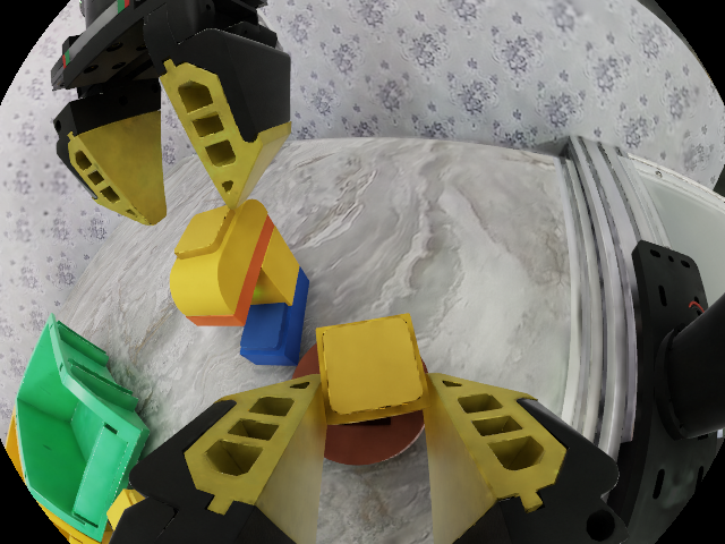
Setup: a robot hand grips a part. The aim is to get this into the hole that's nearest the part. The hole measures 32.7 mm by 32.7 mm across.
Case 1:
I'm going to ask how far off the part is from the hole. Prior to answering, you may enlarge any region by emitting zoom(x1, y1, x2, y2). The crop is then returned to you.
zoom(280, 270, 450, 440)
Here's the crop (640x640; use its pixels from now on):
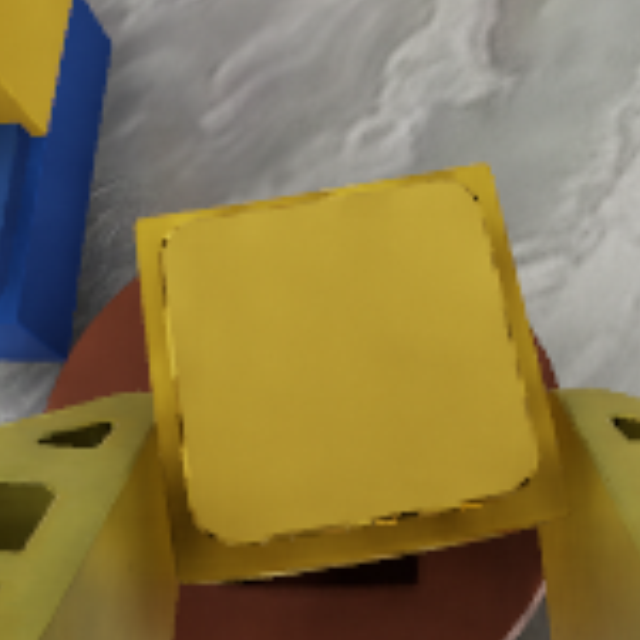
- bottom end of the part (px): [346, 430]
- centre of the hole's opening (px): [286, 460]
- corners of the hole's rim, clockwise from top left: [172, 344], [414, 333], [417, 585], [154, 582]
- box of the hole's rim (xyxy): [154, 333, 417, 585]
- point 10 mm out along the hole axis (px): [266, 443]
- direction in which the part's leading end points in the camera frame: [0.04, 0.52, 0.85]
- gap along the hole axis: 9 mm
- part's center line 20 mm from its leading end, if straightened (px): [309, 384]
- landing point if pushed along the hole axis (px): [359, 446]
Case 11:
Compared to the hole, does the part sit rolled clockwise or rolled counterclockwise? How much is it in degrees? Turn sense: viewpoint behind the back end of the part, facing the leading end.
9.6° counterclockwise
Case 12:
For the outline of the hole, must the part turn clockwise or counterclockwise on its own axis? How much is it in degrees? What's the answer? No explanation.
9.6° clockwise
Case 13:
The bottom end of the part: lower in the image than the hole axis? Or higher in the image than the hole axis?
higher
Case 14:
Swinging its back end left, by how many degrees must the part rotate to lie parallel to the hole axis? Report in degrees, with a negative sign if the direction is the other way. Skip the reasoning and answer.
+10.0
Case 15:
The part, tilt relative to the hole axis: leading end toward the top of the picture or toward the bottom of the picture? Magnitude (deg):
6.0° up
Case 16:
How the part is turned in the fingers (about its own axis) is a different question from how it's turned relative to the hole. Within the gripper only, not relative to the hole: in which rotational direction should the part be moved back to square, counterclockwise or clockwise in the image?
Clockwise
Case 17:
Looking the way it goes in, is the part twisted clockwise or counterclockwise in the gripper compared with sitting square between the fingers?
It's twisted counterclockwise in the gripper.
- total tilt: 11.7°
